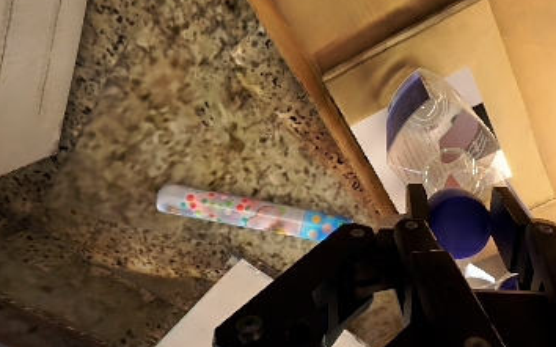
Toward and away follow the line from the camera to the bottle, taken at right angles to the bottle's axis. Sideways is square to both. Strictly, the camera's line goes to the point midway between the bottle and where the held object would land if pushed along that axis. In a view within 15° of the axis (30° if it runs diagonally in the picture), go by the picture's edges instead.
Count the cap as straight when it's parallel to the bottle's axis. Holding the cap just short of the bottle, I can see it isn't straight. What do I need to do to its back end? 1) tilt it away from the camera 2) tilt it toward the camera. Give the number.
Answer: 1
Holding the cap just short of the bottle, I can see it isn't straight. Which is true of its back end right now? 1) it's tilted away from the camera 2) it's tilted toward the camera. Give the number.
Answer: 2
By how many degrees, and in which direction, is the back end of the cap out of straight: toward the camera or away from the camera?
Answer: 16°, toward the camera
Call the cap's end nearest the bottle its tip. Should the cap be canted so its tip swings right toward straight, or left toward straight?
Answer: Right
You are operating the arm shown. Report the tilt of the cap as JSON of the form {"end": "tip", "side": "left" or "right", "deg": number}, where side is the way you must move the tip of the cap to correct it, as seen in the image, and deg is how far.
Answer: {"end": "tip", "side": "right", "deg": 5}
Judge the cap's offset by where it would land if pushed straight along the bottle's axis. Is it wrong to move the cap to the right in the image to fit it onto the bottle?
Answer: No
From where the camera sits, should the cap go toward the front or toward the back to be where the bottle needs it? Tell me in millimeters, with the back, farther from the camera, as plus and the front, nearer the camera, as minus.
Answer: -3.2 mm
